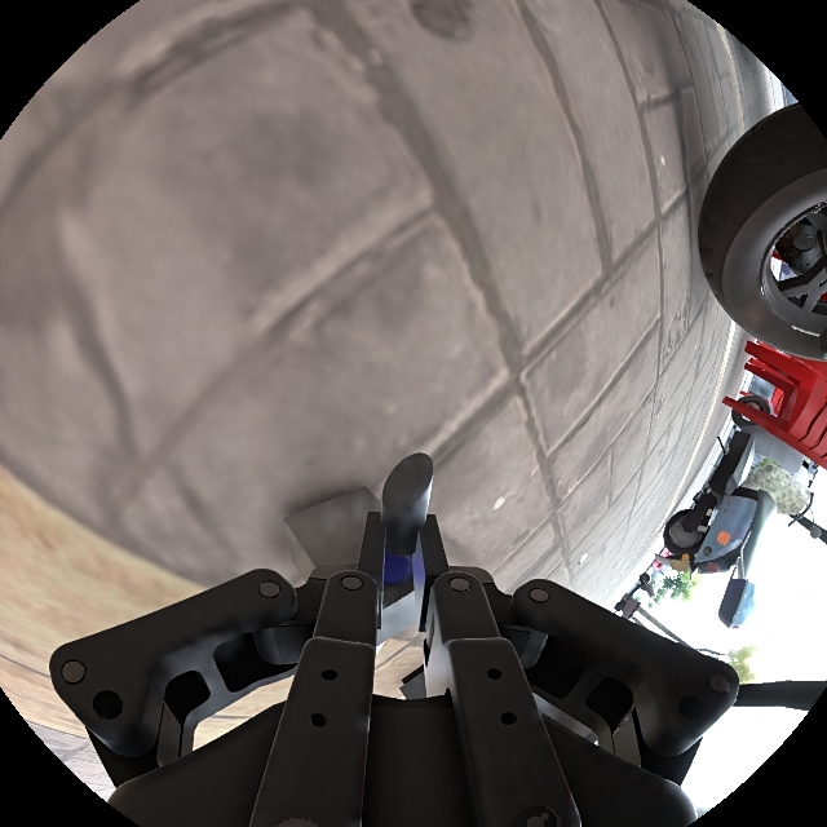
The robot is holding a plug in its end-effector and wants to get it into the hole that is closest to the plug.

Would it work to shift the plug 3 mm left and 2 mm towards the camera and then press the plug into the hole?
Yes. It's already straight, so go ahead.
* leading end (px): (400, 543)
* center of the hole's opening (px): (389, 566)
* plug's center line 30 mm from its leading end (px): (407, 479)
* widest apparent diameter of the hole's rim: 41 px
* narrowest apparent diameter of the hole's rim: 32 px
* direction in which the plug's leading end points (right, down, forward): [-0.09, 0.88, 0.47]
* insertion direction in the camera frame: [-0.10, 0.88, 0.47]
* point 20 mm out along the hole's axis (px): (392, 531)
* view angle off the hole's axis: 36.1°
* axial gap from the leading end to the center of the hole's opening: 12 mm
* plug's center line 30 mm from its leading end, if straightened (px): (407, 480)
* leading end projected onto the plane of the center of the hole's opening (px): (397, 563)
